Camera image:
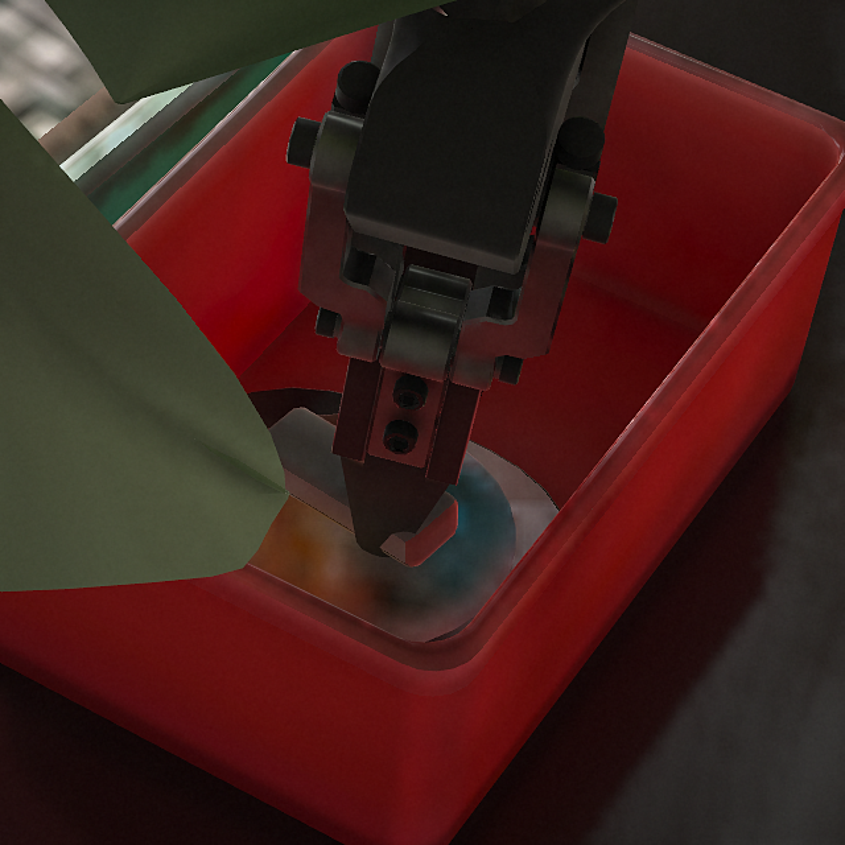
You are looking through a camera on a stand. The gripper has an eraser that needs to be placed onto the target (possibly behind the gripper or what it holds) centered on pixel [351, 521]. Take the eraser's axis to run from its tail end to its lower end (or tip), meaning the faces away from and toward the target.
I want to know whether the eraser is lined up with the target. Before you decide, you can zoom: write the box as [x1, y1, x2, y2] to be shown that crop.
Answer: [60, 340, 500, 780]
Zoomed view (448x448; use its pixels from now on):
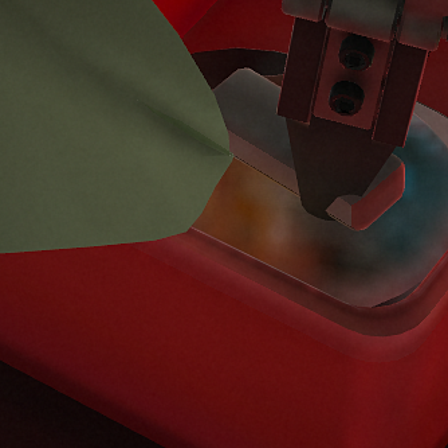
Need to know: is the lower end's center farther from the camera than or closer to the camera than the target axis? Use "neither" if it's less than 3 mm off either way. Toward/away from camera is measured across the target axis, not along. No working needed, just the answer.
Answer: neither
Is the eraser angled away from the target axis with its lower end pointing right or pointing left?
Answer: Right
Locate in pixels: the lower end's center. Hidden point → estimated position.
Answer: (300, 167)
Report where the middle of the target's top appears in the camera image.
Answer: (297, 184)
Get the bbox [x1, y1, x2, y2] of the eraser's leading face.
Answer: [195, 98, 408, 239]
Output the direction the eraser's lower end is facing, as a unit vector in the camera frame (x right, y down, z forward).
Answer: [-0.01, 0.71, 0.70]
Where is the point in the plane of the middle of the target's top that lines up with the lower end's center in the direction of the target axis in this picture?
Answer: (299, 183)
